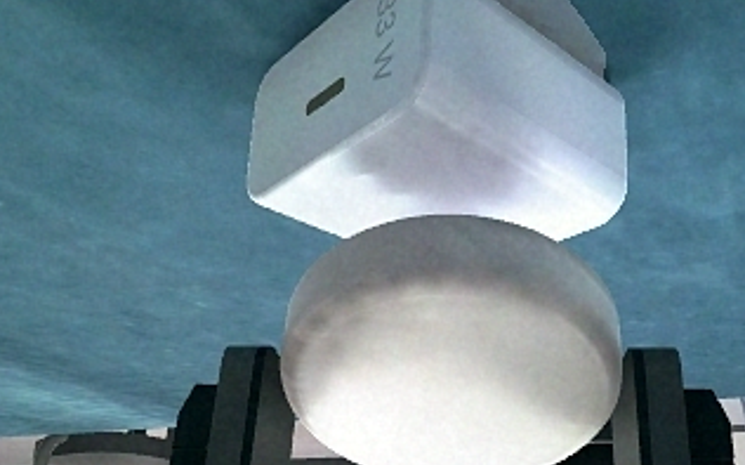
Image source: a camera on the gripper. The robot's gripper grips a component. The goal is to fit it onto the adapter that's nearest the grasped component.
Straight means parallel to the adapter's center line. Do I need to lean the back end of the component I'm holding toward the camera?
No.
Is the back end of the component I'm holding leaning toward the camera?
Yes.
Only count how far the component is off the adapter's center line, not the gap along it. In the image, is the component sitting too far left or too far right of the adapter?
Right
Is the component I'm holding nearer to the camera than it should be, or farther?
It's nearer than it should be.
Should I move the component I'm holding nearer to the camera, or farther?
I should move it farther.
